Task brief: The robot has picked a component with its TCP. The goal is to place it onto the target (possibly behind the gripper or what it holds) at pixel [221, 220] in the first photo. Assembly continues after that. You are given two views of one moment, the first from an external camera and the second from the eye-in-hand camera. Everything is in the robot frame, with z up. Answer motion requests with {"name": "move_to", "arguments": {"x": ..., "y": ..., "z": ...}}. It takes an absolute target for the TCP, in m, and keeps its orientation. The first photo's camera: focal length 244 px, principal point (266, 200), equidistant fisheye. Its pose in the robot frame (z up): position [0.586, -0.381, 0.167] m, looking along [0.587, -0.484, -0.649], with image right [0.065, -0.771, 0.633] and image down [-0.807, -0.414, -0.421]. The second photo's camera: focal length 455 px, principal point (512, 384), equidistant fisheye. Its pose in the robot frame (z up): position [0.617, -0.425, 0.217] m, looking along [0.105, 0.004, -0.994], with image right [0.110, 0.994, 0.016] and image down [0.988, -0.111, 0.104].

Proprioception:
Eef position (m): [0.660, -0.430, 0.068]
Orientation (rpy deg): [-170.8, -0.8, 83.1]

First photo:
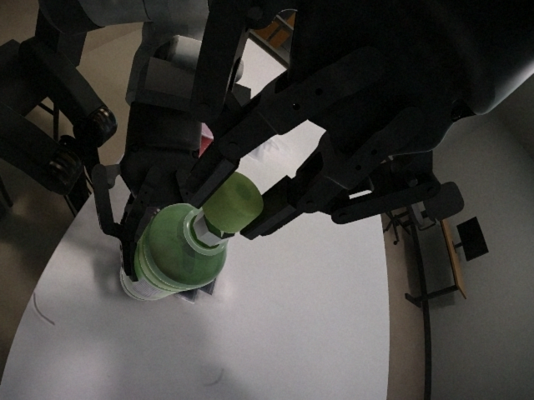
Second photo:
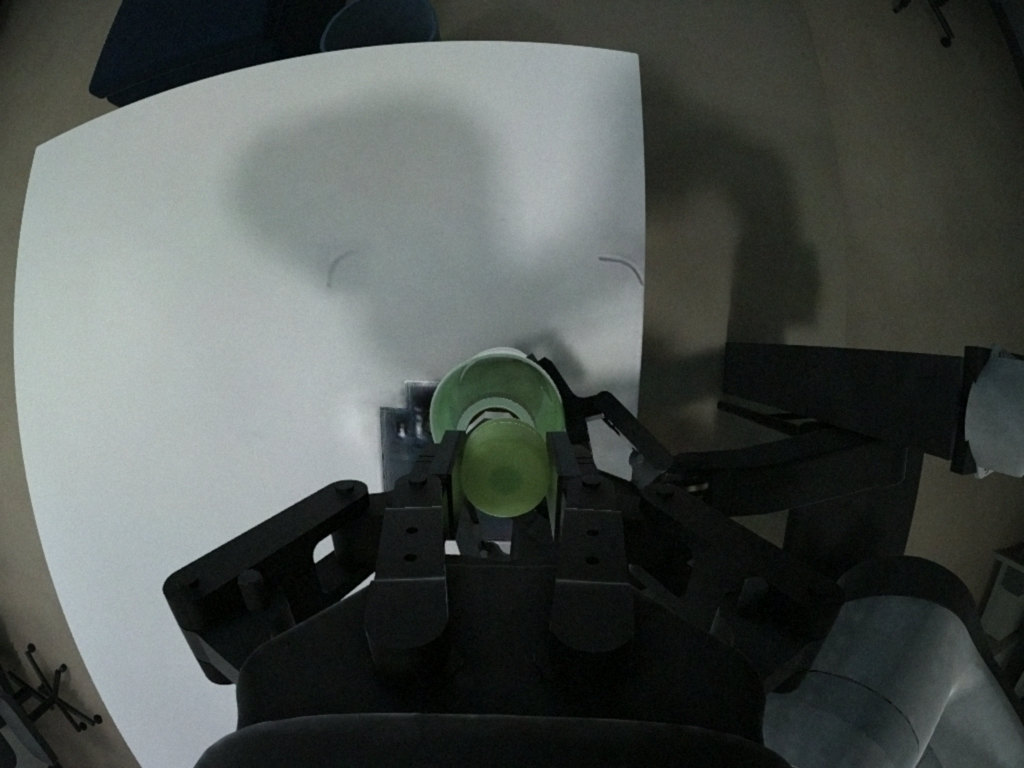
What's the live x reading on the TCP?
0.660 m

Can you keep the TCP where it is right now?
{"name": "move_to", "arguments": {"x": 0.660, "y": -0.430, "z": 0.068}}
